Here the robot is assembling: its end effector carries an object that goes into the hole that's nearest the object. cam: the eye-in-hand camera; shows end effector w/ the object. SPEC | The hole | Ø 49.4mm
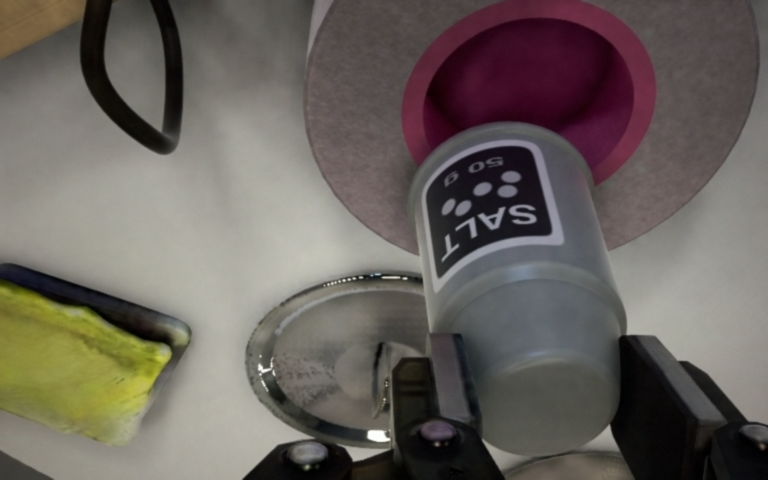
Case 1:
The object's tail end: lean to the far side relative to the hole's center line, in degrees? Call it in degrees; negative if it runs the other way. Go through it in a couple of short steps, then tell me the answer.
If it were straight, the object would be seen about 40° from end-on
It's seen about 34° from end-on
Its tail end leans 40 - 34 = 6° to the near side, so its leading end points to the far side
Final answer: -6

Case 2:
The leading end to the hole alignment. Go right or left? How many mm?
right, 10.5 mm

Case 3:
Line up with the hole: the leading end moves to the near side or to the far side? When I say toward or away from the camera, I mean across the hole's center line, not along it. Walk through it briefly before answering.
Leading end at [499, 199], hole at [527, 113]
Gap along the axis ≈ 3.5 mm
Pushed straight in, it lands at [498, 191]
Its miss has a component of 70.4 px to the far side
Scale that way ≈ 3.25 px/mm
Offset = 70.4 / 3.25 = 21.7 mm
Final answer: near side
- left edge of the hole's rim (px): [425, 134]
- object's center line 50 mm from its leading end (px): [528, 335]
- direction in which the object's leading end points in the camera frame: [-0.01, -0.59, 0.81]
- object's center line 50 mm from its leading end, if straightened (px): [524, 353]
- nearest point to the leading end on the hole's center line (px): [529, 121]
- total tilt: 6°
